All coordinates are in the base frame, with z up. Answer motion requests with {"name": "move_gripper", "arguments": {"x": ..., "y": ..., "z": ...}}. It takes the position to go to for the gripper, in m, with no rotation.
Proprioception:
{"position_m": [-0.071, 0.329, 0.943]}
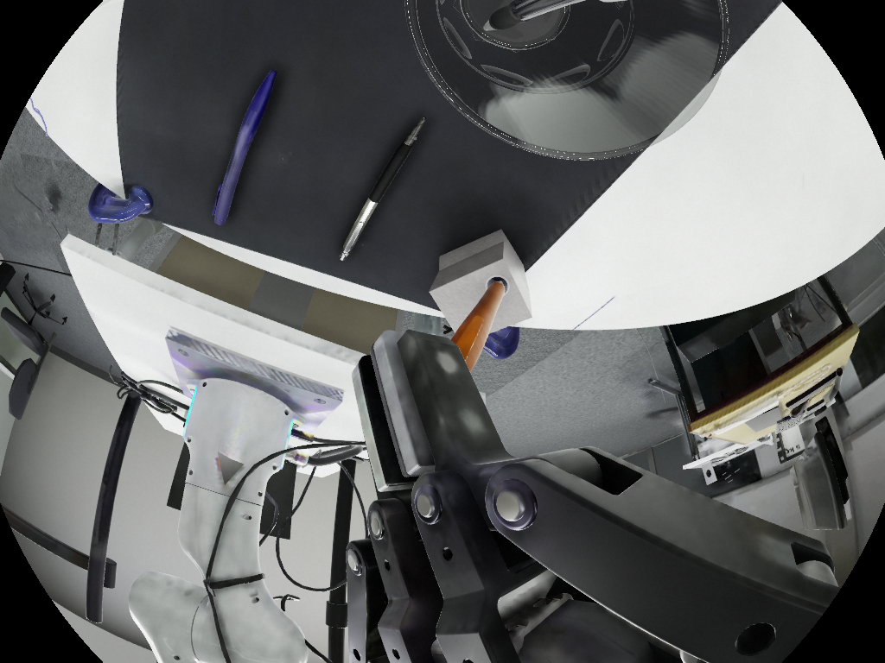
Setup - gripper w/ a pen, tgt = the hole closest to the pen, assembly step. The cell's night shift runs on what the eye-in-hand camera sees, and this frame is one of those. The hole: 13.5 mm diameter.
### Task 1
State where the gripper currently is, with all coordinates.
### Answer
[-0.071, 0.329, 0.943]
